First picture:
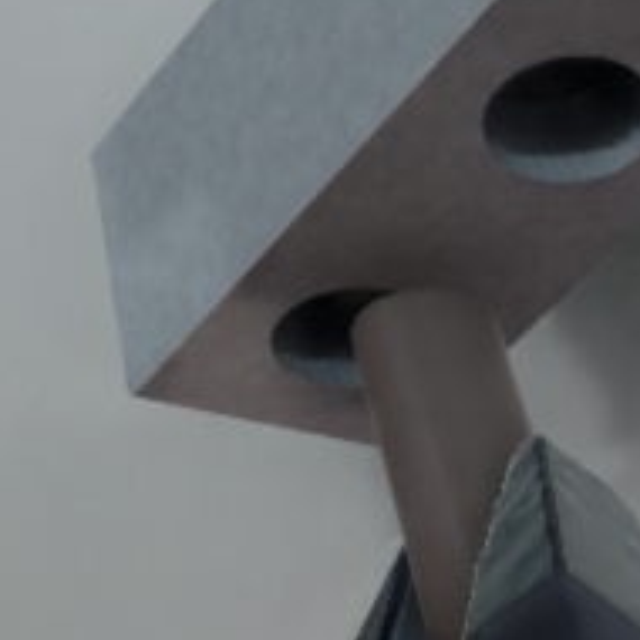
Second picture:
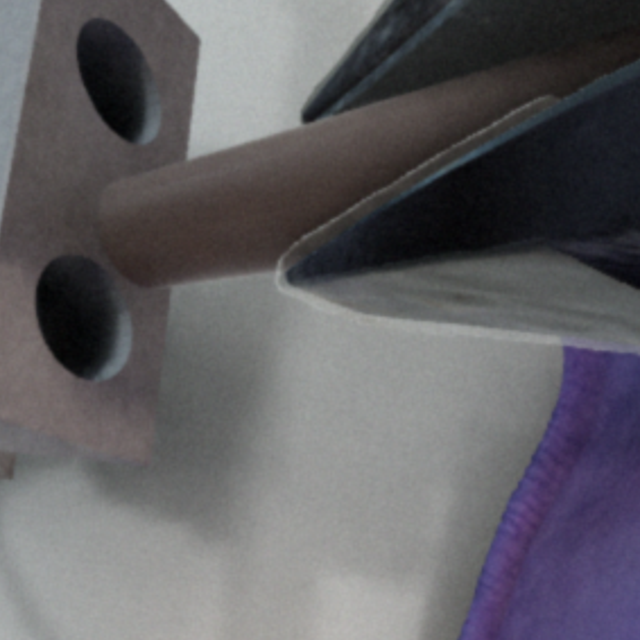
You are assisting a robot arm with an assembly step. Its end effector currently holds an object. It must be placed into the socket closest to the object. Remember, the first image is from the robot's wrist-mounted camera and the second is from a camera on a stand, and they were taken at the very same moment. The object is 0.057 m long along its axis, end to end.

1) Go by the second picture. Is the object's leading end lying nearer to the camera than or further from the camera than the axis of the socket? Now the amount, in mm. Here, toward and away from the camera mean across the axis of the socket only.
3 mm further

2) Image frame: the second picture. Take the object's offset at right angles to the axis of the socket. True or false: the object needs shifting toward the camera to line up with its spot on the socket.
True

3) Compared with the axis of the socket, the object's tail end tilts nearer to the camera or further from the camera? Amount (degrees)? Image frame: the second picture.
1° nearer

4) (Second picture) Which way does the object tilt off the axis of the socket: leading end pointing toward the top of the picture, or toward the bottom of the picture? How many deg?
0°
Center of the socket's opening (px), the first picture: (358, 339)
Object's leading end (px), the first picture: (424, 328)
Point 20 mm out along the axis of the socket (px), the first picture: (407, 511)
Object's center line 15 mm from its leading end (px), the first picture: (465, 461)
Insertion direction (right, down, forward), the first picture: [-0.27, -0.67, 0.69]
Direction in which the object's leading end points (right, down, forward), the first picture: [-0.25, -0.67, 0.69]
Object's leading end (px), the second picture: (135, 237)
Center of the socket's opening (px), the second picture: (87, 318)
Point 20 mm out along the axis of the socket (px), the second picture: (248, 301)
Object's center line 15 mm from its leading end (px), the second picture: (261, 210)
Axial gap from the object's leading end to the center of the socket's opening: 6 mm
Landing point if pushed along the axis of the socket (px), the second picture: (94, 246)
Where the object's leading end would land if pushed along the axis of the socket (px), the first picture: (409, 280)
